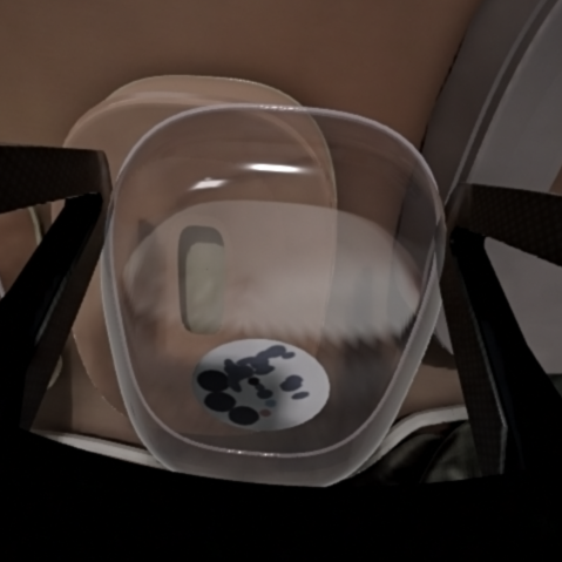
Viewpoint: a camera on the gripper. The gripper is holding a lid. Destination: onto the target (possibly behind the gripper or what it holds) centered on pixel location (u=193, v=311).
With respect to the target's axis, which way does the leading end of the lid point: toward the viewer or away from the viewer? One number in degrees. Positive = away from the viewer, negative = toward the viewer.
-3.7

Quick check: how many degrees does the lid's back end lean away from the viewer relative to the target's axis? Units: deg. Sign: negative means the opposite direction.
3.7

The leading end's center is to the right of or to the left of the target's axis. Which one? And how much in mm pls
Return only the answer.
right, 24.3 mm

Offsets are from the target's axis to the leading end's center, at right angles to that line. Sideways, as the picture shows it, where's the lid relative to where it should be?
Too far right

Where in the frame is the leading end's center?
[262, 334]

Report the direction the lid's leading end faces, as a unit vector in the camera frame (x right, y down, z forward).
[0.07, -0.57, 0.82]

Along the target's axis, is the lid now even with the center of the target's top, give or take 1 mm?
no

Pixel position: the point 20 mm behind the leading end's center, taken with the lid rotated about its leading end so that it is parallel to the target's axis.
[261, 379]

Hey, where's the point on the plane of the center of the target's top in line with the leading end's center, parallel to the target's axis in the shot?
[263, 316]

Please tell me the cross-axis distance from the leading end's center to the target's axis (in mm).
24.5 mm
